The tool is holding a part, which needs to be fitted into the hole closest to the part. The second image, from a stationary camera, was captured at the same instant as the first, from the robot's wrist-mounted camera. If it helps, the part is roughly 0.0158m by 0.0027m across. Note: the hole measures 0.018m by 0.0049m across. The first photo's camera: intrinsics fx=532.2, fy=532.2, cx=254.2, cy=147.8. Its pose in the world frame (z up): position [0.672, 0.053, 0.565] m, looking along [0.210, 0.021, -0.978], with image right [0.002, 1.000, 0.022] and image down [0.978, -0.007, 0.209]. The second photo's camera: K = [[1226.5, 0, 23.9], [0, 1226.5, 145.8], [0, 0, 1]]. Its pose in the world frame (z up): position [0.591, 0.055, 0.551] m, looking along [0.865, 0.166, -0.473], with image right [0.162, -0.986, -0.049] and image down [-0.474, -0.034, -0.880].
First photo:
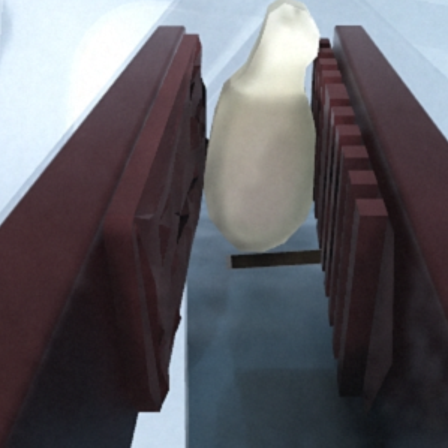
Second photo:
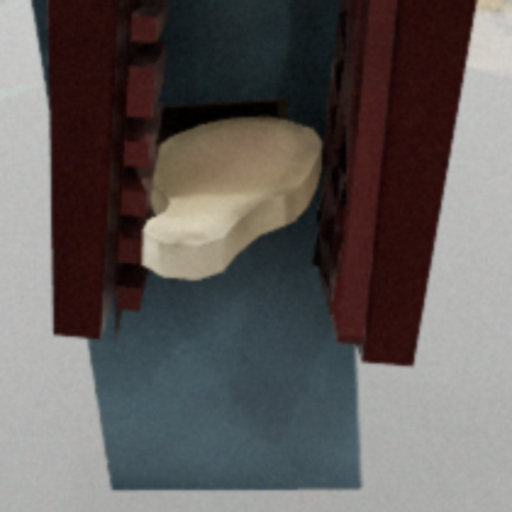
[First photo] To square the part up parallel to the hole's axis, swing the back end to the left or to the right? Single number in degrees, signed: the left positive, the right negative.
8

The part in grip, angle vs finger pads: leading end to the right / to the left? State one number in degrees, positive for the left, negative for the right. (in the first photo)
7

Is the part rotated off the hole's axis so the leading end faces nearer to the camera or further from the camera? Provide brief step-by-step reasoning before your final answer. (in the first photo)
If it were straight, the part would be seen about 67° from end-on
It's seen about 57° from end-on
Its back end leans 67 - 57 = 10° nearer to the camera, so its leading end points further from the camera
=> further

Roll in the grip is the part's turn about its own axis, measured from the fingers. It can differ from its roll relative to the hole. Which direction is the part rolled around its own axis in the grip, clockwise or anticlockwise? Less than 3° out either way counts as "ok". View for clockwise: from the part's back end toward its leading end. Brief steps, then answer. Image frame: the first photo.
Across its leading end, its midline runs from (227, 246) to (279, 247)
Square in the fingers, that would run from (227, 244) to (280, 249)
So it's rolled about 10° anticlockwise
=> anticlockwise

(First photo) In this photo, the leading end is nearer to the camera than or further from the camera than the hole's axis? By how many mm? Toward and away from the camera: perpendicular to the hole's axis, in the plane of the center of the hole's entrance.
nearer, 1.5 mm

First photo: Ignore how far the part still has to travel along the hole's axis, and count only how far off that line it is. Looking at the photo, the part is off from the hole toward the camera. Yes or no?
Yes
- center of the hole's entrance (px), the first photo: (291, 258)
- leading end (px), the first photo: (254, 246)
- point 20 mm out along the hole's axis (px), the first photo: (292, 124)
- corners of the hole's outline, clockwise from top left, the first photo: (229, 255), (345, 248), (355, 261), (231, 269)
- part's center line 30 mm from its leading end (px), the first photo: (283, 40)
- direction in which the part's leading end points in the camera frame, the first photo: [-0.12, 0.92, 0.38]
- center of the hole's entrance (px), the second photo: (191, 127)
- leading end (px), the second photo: (245, 129)
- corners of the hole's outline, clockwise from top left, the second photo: (102, 112), (278, 100), (281, 142), (108, 153)
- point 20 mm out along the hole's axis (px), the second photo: (182, 230)
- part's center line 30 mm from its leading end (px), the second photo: (199, 239)
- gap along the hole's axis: 2.3 mm
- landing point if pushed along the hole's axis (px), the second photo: (245, 119)
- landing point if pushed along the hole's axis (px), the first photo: (254, 262)

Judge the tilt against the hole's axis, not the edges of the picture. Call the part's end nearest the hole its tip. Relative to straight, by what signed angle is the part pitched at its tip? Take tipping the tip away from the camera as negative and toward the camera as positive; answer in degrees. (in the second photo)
-10°

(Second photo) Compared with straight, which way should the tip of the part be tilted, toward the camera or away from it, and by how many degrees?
Toward the camera, 10°

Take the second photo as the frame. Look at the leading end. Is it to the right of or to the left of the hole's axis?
right

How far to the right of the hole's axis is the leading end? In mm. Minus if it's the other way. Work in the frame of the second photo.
5.5
